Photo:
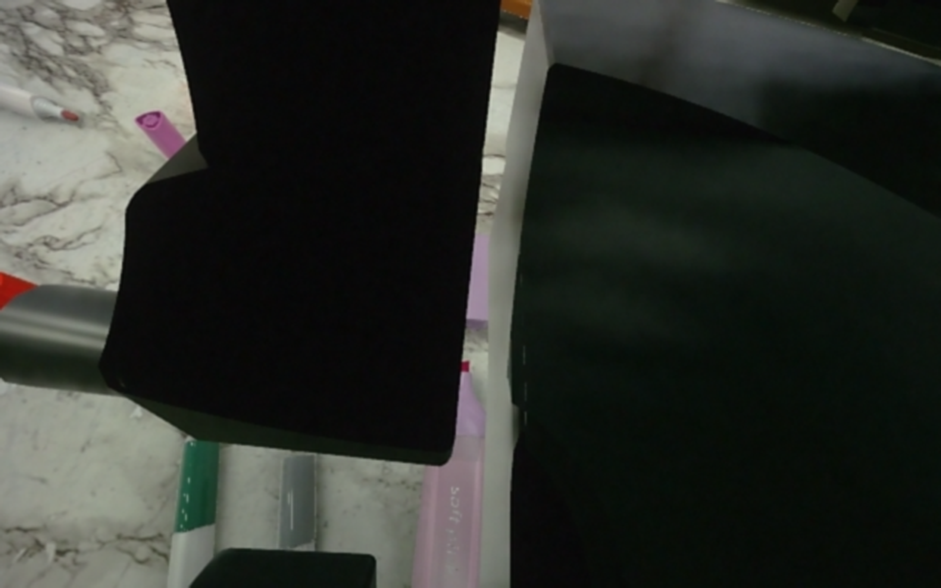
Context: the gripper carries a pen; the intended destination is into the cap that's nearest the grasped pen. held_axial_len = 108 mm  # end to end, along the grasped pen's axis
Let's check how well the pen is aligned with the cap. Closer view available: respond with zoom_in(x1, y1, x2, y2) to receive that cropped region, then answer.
zoom_in(410, 290, 560, 440)
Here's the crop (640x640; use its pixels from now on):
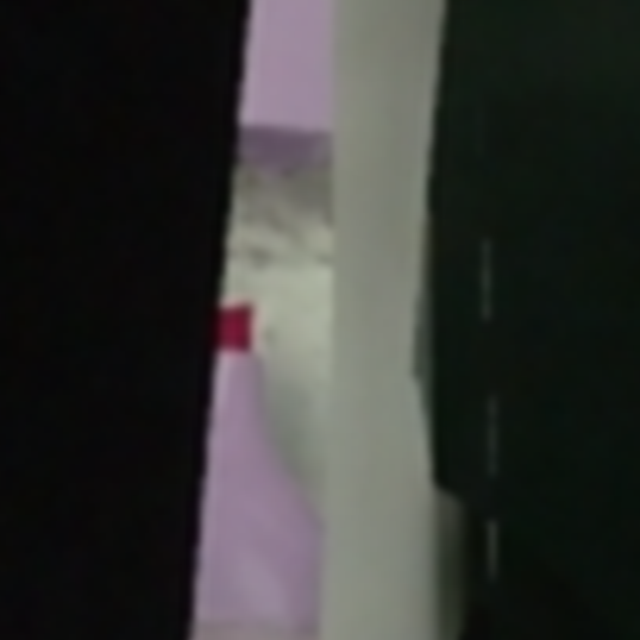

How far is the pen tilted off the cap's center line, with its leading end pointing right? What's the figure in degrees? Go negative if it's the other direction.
0.0

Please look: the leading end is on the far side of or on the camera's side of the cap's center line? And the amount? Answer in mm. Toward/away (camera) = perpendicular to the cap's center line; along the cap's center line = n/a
Unclear from this view: probably between 4.0 mm to the camera's side and 7.0 mm to the far side. A closer look or another angle would help.

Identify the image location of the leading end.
(234, 300)

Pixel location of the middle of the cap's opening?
(284, 146)

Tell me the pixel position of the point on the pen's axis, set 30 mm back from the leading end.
(212, 610)

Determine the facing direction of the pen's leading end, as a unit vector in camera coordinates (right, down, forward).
[0.07, -0.91, 0.40]

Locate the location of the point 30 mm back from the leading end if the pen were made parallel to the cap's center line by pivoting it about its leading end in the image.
(212, 611)

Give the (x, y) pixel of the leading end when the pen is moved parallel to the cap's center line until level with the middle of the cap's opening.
(246, 138)
